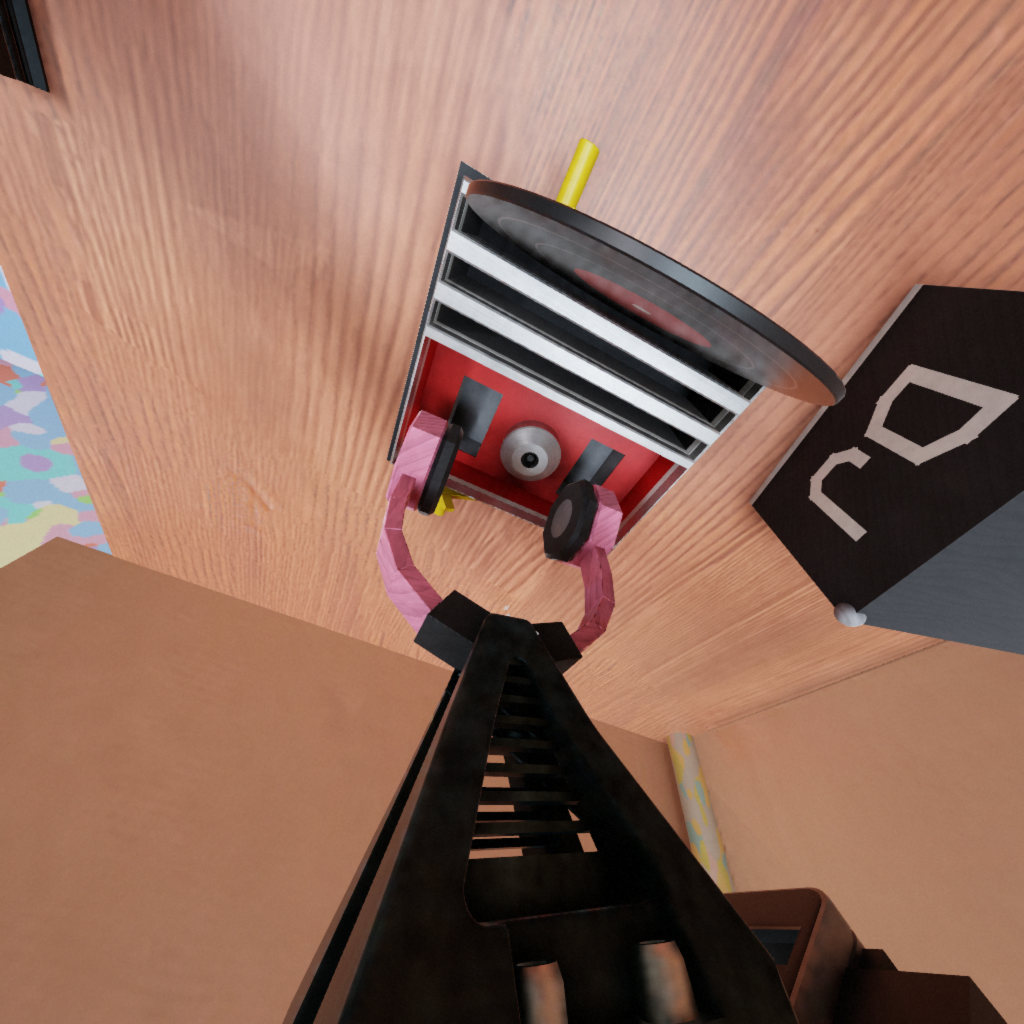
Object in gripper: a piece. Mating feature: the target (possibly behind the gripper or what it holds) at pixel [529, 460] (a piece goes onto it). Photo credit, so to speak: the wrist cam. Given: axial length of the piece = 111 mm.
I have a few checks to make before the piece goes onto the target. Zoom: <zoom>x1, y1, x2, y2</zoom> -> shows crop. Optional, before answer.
<zoom>350, 350, 670, 670</zoom>
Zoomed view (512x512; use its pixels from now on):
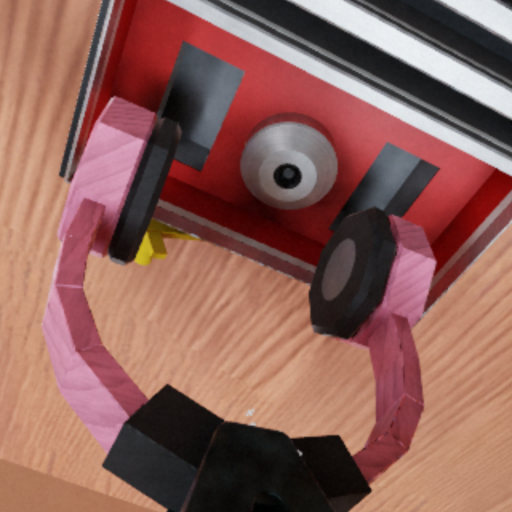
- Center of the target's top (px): (287, 176)
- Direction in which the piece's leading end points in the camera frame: [0.02, -0.61, 0.79]
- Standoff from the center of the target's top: 19.0 mm
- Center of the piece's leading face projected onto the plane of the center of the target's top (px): (258, 174)
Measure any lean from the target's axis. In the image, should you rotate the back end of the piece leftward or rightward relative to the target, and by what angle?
Leftward, 5°
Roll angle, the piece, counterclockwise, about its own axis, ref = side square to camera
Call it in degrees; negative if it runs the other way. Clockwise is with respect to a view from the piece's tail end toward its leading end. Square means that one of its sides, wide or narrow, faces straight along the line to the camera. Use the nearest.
-22
